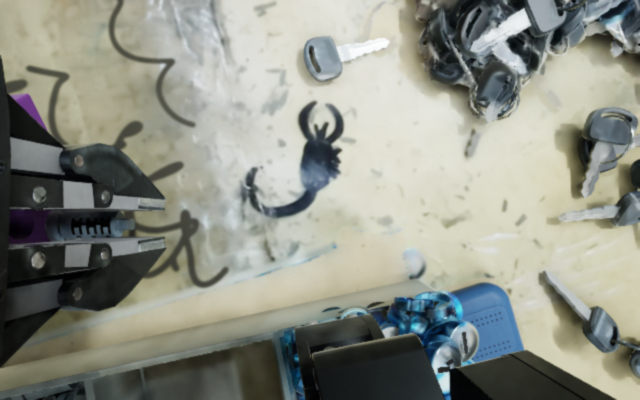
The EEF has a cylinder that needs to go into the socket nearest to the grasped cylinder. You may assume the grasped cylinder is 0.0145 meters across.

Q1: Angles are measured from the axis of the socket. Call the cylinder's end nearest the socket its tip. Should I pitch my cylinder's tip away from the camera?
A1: Yes.
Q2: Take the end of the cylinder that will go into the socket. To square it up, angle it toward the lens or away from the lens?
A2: Away from the lens
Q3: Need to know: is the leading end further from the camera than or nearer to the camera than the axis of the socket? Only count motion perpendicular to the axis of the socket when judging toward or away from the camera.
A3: further
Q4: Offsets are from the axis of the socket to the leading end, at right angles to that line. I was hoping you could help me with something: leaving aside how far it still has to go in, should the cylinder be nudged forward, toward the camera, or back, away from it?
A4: forward
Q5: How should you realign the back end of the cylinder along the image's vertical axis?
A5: Tilt it up
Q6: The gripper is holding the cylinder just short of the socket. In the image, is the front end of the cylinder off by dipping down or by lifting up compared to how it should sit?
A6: up
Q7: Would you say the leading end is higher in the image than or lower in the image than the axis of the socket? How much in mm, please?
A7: 4.4 mm lower
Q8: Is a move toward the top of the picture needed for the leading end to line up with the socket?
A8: yes
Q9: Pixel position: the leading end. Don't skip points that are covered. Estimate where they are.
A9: [54, 225]
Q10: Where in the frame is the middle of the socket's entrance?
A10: [19, 219]
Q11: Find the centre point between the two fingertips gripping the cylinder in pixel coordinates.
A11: [131, 224]
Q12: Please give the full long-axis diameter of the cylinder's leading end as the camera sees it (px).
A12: 34
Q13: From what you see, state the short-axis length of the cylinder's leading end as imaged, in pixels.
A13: 19
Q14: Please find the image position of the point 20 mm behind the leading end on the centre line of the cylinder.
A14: [105, 224]
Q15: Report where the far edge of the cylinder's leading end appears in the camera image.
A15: [63, 223]
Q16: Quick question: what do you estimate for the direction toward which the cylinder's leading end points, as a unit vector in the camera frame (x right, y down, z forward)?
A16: [-0.99, 0.00, -0.17]
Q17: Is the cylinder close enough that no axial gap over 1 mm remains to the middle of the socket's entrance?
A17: no
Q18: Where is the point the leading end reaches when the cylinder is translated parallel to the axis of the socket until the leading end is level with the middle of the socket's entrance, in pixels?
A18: [27, 228]
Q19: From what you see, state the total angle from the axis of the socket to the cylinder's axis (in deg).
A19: 9
